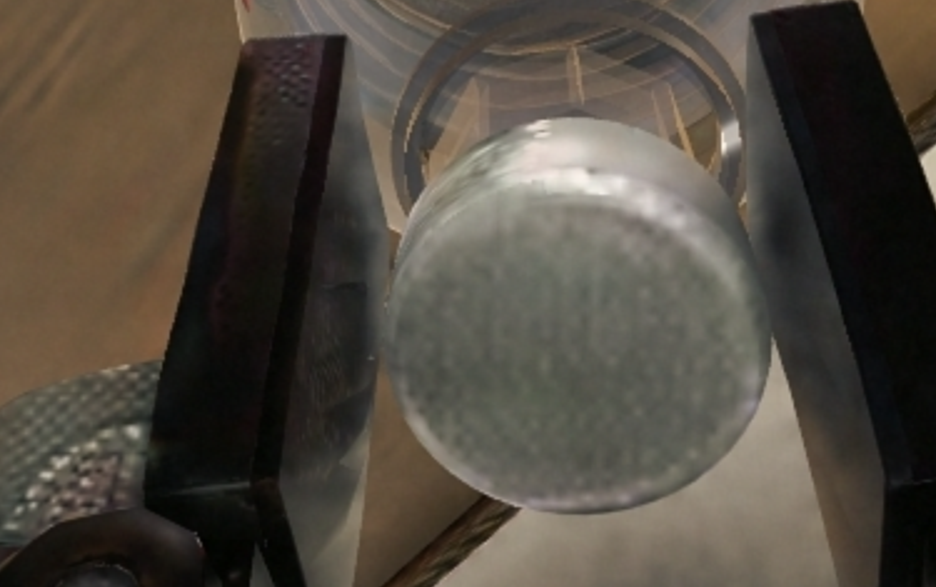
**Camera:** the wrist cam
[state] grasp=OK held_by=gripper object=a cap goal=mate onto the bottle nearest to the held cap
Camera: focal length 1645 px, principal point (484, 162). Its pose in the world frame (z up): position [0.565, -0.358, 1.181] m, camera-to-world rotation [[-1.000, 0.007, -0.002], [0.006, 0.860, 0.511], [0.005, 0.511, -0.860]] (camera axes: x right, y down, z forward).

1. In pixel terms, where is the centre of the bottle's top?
(566, 215)

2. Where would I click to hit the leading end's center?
(574, 286)

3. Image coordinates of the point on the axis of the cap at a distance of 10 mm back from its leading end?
(580, 360)

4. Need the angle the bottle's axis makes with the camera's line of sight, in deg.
33 degrees

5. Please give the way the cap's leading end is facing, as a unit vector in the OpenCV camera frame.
[0.01, -0.42, 0.91]

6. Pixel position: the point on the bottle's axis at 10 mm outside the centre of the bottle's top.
(573, 291)

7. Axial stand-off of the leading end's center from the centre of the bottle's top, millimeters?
9.0 mm

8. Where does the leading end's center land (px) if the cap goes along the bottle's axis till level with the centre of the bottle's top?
(568, 217)

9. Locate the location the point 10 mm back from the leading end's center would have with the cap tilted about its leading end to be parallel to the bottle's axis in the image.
(582, 373)

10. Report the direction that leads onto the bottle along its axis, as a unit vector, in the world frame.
[0.00, 0.00, -1.00]

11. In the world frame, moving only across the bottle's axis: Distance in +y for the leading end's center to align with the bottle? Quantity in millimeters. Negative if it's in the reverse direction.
-0.2

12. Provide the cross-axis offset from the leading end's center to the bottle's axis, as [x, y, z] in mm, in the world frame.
[0.1, -0.2, 0.0]

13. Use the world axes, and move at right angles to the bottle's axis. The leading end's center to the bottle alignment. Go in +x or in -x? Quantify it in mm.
+x, 0.1 mm

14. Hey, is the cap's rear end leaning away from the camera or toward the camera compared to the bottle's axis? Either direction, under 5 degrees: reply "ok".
toward
